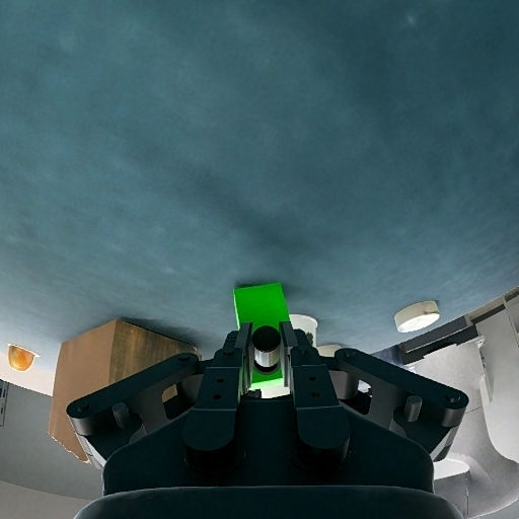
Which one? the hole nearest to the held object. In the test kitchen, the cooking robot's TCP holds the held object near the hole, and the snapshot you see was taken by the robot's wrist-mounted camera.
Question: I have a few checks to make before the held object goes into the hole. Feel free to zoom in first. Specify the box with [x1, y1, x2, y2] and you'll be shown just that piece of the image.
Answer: [190, 310, 300, 420]
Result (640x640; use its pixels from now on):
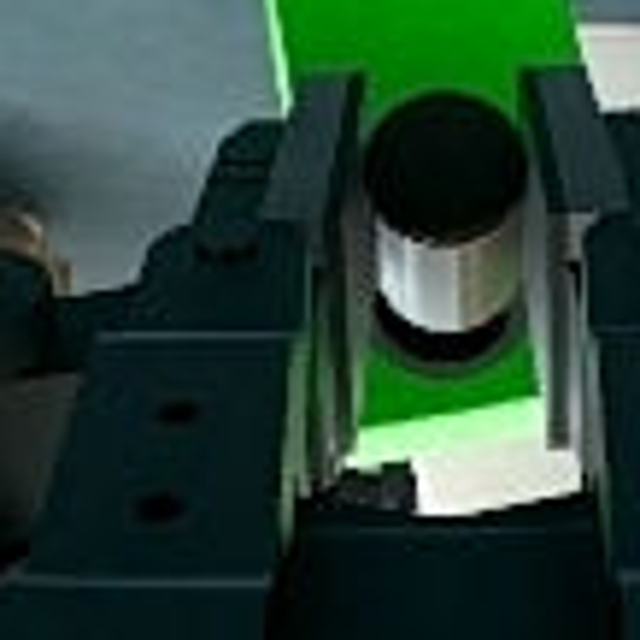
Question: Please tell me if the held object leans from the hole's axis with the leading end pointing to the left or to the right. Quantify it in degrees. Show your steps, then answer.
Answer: Leading end at (448, 261)
30 mm back along its center line: (445, 177)
If it were straight, that would be at (471, 178)
The difference has a component of 25.9 px to the left
At about 11.03 px/mm, that's 25.9 / 11.03 = 2.3 mm
Its tail end leans asin(2.3 / 30) = 4° that way, so its leading end points to the right
So: right, 4°
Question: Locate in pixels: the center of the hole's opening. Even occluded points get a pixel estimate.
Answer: (444, 292)
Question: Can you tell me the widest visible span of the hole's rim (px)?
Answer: 146 px
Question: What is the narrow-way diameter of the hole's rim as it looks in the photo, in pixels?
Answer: 140 px
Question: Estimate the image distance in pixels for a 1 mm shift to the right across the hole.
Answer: 8.8
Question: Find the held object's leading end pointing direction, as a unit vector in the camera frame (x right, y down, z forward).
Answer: [0.03, 0.57, 0.82]
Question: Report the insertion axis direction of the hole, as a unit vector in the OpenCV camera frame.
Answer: [-0.04, 0.57, 0.82]
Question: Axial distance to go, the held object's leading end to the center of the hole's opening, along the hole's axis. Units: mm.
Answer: Can't tell exactly from nearly end-on: roughly 0 to 18 mm. A side view would settle it.
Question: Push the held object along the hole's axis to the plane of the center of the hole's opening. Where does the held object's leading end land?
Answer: (442, 285)
